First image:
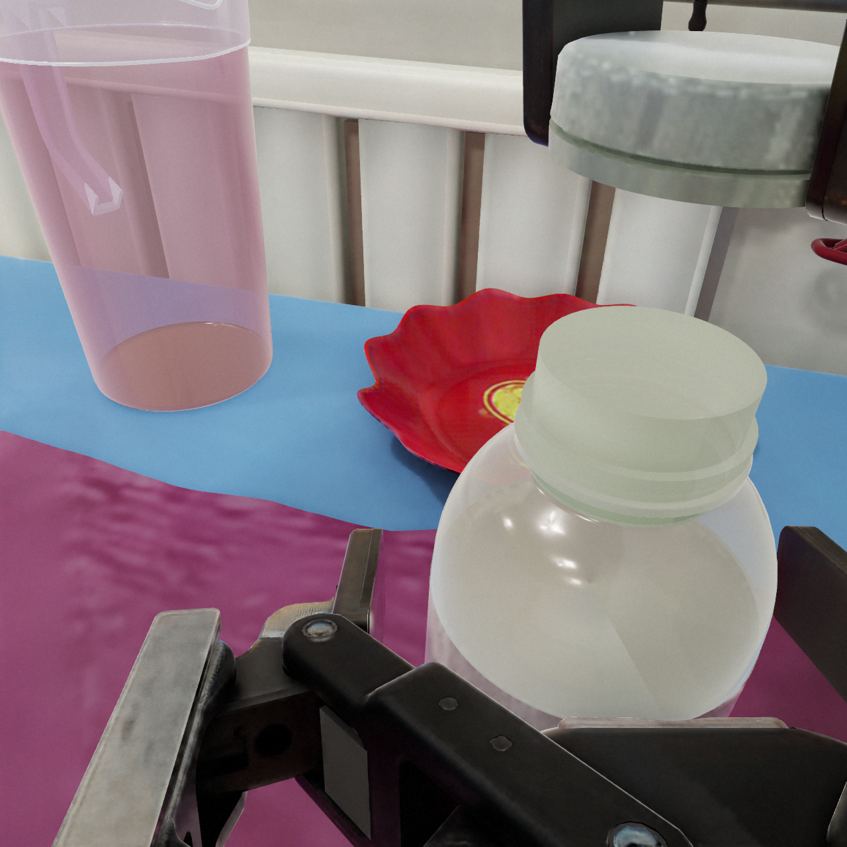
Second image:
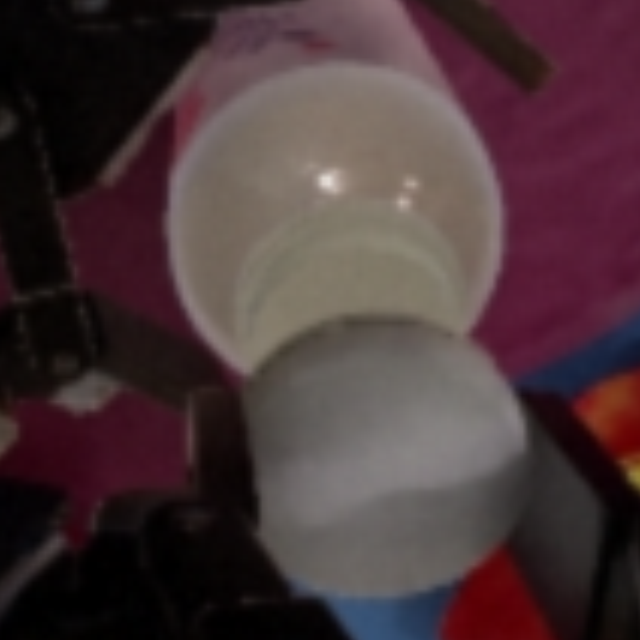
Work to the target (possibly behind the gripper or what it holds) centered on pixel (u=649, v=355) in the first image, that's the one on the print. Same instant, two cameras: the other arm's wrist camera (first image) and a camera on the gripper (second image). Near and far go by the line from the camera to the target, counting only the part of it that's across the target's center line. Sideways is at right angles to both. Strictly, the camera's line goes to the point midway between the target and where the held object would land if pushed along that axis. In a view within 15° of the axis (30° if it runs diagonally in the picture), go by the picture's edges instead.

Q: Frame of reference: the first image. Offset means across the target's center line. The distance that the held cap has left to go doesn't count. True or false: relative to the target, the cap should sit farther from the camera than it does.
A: True

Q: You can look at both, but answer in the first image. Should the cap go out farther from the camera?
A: Yes

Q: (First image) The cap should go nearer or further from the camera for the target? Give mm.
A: Further, 3 mm.

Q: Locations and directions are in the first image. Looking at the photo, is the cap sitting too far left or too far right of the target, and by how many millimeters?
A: Too far right, 1 mm
